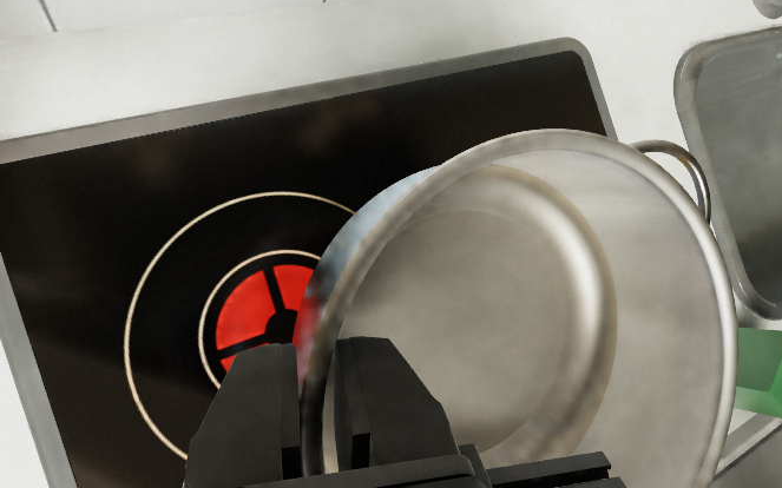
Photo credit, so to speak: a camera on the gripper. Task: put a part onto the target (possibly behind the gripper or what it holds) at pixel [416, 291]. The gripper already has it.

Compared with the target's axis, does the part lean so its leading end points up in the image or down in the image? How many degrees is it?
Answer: up, 9°
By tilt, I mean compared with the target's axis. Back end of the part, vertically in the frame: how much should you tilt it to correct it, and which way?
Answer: 9°, up
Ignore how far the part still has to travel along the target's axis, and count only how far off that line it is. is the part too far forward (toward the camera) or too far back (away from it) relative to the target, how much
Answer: too far forward, 7.2 mm
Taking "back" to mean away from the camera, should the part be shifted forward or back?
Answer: back
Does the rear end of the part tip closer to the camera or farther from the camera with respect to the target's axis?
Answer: farther
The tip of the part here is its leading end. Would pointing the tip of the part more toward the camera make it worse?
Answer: Yes
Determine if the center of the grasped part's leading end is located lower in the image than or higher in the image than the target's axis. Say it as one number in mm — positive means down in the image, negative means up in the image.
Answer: 14.4
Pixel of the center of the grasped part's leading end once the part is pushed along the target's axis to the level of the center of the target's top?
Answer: (397, 324)
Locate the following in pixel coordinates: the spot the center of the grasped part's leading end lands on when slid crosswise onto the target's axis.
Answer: (485, 292)
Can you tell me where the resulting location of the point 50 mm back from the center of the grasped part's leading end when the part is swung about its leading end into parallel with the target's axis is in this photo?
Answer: (556, 350)
